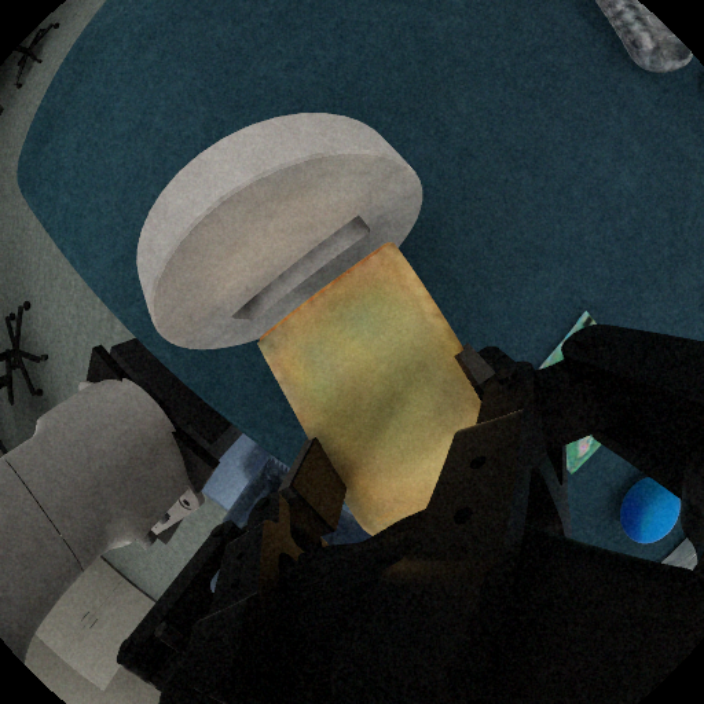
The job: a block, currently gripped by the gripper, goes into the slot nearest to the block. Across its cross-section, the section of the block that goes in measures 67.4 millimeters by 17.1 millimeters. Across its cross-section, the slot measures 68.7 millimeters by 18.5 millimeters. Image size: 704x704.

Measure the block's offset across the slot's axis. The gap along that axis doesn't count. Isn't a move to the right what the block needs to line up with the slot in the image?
No
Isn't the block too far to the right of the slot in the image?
Yes
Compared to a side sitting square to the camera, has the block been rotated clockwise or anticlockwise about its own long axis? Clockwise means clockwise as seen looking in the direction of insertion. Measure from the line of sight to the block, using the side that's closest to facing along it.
Anticlockwise
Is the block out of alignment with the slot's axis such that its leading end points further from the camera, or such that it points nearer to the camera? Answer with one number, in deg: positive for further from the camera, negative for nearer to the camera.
-1
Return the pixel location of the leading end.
(324, 291)
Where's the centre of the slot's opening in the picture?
(298, 273)
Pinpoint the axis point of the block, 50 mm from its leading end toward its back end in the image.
(390, 399)
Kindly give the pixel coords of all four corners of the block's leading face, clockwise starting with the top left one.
(256, 336), (388, 237), (395, 249), (275, 336)
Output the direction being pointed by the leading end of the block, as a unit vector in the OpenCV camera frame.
[-0.52, -0.85, 0.12]
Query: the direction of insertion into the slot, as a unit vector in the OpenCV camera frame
[-0.50, -0.85, 0.14]
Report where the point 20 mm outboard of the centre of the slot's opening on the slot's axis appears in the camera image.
(321, 312)
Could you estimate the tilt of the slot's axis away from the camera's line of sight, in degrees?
64 degrees
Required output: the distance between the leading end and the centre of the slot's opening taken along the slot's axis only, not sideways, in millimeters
13.2 mm
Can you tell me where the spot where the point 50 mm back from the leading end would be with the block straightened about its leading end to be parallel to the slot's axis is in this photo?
(389, 400)
